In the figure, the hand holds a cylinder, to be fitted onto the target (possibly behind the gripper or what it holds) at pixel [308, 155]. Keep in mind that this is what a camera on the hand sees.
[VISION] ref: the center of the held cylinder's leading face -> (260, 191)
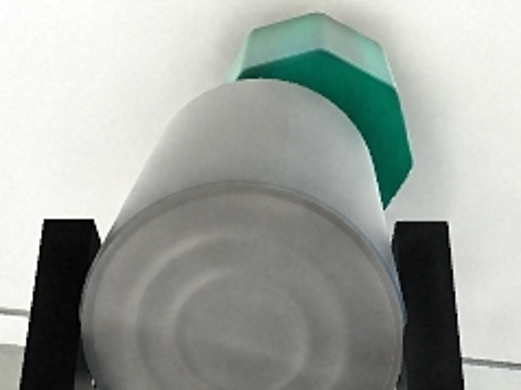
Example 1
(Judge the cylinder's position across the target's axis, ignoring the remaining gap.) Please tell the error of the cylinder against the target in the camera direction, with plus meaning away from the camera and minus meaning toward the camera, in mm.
+4.5 mm
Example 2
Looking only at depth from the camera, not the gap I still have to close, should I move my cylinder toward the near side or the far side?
Toward the near side.
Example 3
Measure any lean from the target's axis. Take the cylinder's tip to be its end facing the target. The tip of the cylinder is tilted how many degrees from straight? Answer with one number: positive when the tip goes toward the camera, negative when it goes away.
-2°
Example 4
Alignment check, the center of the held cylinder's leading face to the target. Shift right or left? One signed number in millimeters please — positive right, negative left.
8.8
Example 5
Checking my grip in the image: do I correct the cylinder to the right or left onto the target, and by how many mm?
Right, 8.8 mm
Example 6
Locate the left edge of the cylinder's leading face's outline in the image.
(147, 185)
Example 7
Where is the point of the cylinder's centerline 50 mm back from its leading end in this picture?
(245, 302)
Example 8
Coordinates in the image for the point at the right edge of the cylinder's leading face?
(375, 196)
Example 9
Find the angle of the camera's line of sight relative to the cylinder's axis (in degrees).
19°
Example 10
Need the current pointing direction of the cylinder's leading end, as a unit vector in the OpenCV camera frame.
[0.07, -0.39, 0.92]
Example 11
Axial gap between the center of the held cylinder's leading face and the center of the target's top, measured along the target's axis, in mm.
8.9 mm
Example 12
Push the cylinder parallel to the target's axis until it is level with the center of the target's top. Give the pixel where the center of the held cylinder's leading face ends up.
(262, 175)
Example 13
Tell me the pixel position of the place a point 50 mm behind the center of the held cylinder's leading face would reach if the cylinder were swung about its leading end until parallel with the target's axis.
(247, 311)
